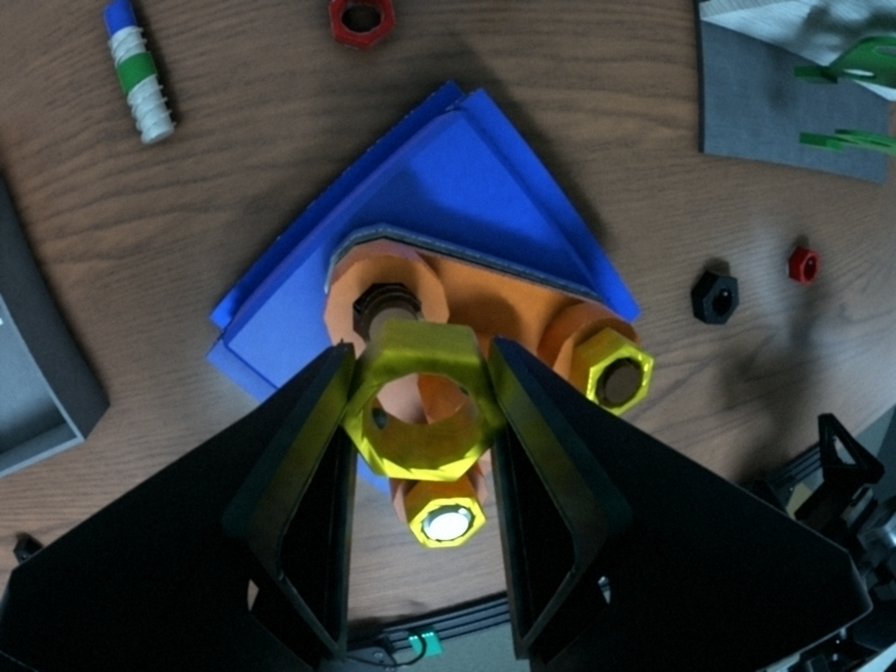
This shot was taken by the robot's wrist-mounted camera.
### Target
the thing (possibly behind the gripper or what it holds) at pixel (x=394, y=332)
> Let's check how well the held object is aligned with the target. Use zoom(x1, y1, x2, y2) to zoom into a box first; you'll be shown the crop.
zoom(330, 270, 550, 490)
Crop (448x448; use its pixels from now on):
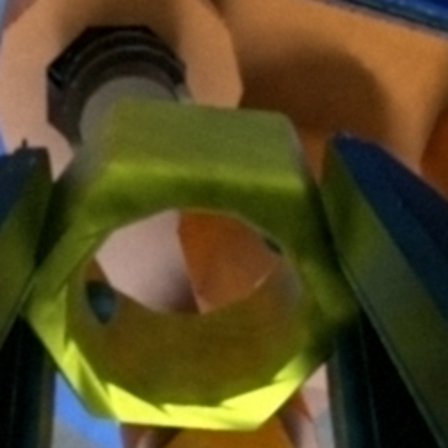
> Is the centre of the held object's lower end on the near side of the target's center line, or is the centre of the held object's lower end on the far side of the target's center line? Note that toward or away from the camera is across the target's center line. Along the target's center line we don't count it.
near side
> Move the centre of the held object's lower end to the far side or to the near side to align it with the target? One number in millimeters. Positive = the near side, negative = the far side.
-3.3
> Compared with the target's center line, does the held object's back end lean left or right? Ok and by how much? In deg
9 deg left
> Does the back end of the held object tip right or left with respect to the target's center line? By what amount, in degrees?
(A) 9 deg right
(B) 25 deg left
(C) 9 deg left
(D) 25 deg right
C
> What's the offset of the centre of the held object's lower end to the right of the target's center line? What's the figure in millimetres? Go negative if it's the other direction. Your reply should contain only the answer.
3.1
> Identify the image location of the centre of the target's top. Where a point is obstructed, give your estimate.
[131, 126]
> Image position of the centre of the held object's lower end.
[187, 228]
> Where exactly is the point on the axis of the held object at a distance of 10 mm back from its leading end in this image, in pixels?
[188, 279]
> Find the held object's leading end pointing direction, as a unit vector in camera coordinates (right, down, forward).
[-0.06, -0.41, 0.91]
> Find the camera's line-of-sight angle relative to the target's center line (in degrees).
23
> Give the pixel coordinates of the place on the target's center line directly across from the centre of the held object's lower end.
[167, 261]
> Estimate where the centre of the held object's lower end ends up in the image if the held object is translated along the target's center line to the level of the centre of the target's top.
[145, 100]
